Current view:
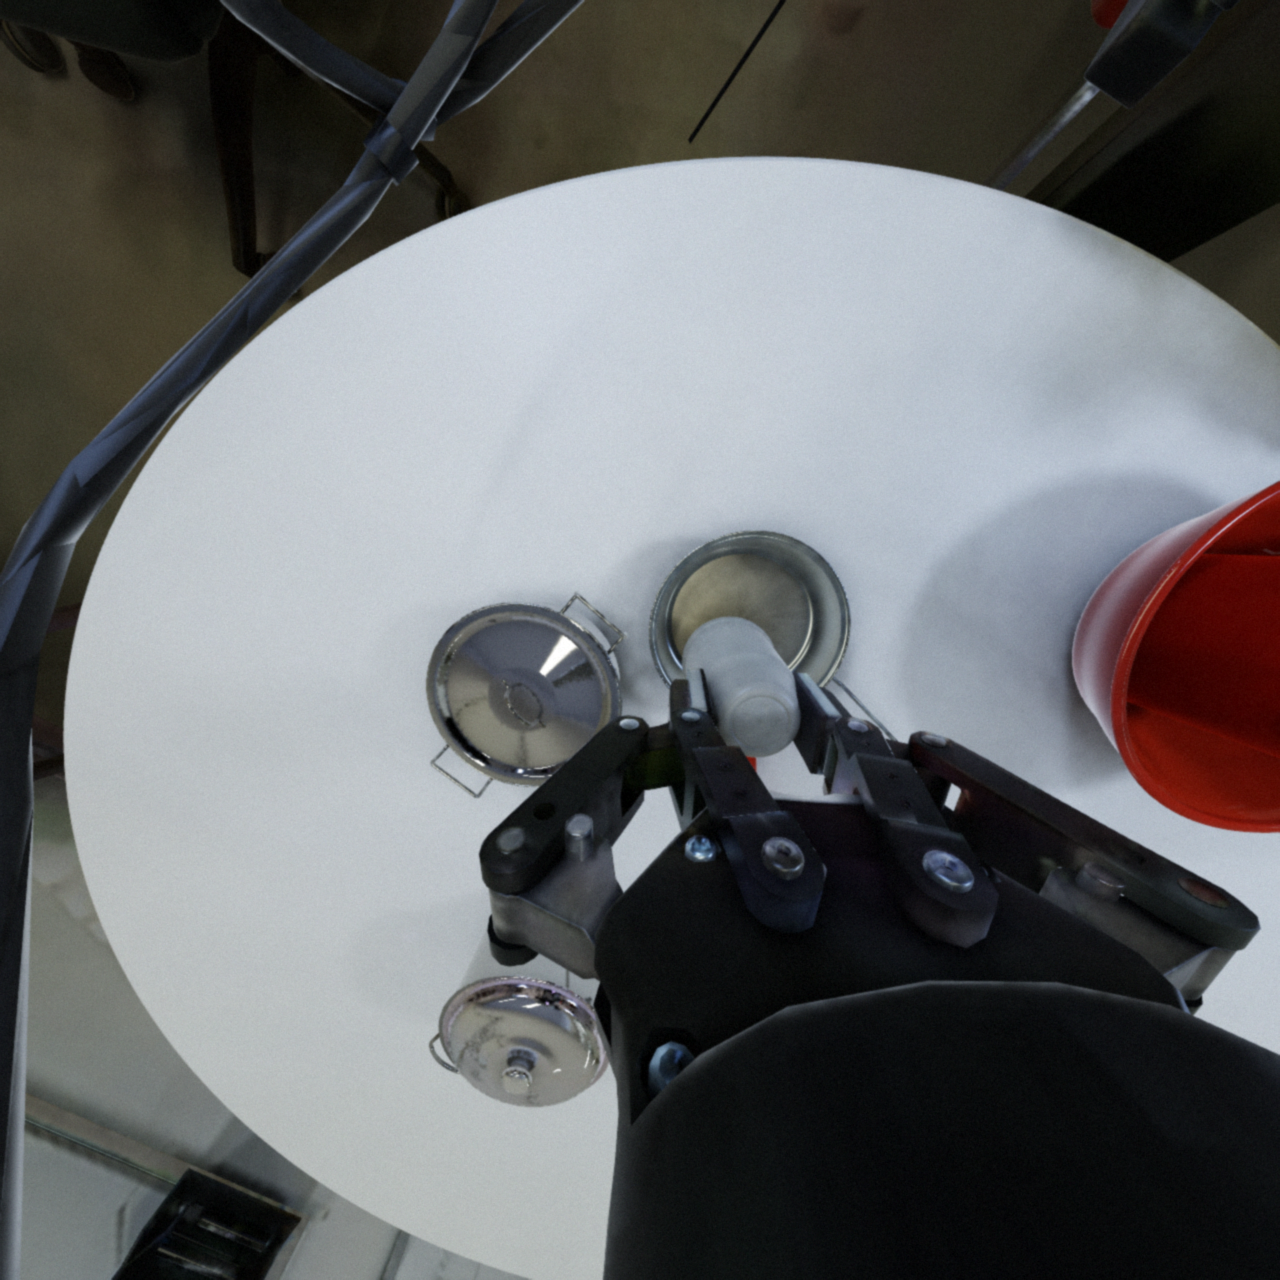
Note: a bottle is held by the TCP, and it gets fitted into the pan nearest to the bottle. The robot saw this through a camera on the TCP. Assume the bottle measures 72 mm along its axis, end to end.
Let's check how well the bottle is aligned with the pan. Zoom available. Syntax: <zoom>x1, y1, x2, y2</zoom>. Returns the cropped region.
<zoom>530, 470, 950, 890</zoom>
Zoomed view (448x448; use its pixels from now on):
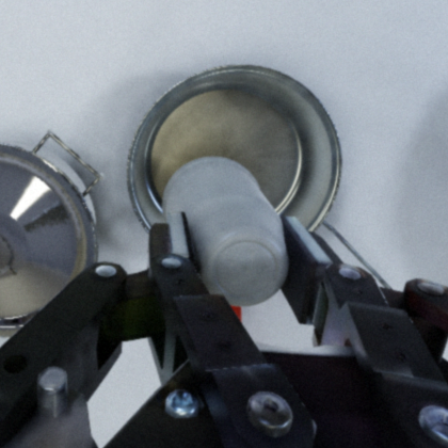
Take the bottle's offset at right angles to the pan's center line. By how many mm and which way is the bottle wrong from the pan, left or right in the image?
10 mm left
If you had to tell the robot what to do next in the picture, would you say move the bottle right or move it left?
I'd say move it right.
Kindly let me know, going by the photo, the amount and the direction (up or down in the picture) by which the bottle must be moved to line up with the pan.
Up, 14 mm
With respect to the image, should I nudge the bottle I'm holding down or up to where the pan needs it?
up
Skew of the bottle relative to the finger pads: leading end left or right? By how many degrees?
0°
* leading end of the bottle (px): (210, 203)
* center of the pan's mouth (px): (232, 174)
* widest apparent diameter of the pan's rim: 207 px
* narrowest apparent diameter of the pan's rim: 193 px
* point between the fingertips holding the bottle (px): (226, 235)
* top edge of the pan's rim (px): (239, 70)
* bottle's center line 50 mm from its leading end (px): (231, 243)
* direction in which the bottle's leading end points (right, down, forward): [0.06, -0.24, 0.97]
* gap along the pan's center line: 2 mm
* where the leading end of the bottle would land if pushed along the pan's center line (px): (209, 202)
